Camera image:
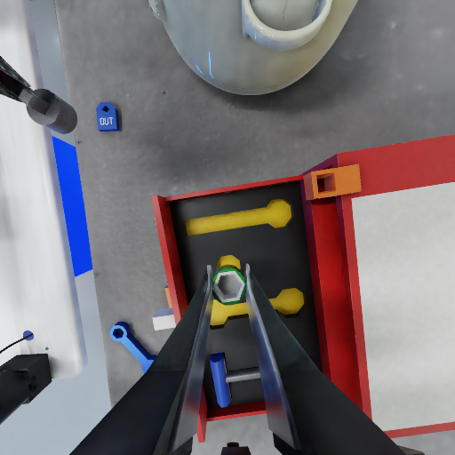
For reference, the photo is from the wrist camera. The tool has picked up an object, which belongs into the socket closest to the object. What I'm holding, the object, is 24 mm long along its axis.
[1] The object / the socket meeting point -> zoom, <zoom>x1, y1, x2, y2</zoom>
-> <zoom>200, 220, 300, 320</zoom>
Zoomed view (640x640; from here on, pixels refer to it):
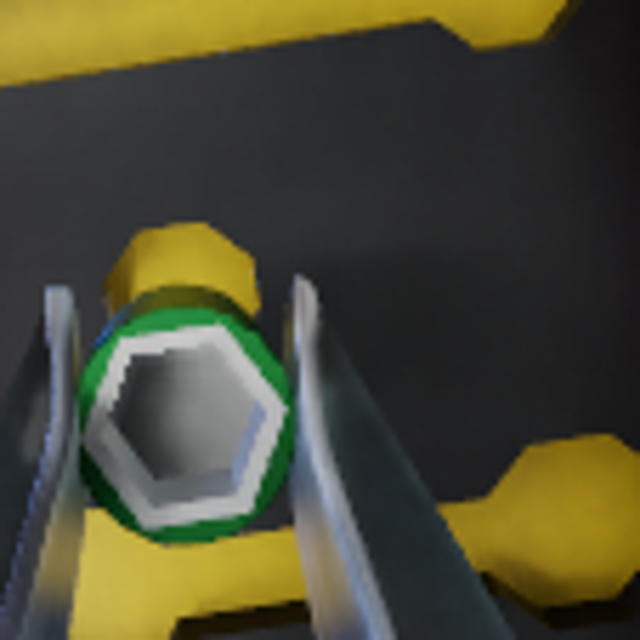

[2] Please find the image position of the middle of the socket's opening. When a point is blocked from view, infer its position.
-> (182, 300)

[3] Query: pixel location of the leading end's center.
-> (182, 376)

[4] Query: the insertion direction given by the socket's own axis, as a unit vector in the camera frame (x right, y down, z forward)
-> [0.00, -0.08, 1.00]

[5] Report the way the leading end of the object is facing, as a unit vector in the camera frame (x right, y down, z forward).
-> [0.00, 0.14, 0.99]

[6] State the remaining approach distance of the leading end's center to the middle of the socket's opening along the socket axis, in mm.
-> Can't tell exactly from this far: probably 35 to 52 mm. A closer look would settle it.

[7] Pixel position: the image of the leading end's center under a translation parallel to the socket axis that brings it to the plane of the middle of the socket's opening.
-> (181, 278)

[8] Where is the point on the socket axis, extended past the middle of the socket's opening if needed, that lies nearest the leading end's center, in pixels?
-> (183, 407)

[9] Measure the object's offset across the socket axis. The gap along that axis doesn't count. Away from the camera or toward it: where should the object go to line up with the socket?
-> Away from it

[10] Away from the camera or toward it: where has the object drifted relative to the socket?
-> Toward it

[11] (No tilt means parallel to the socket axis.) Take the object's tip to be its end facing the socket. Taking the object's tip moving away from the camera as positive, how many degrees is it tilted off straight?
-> 13°

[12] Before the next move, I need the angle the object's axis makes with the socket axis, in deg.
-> 13°
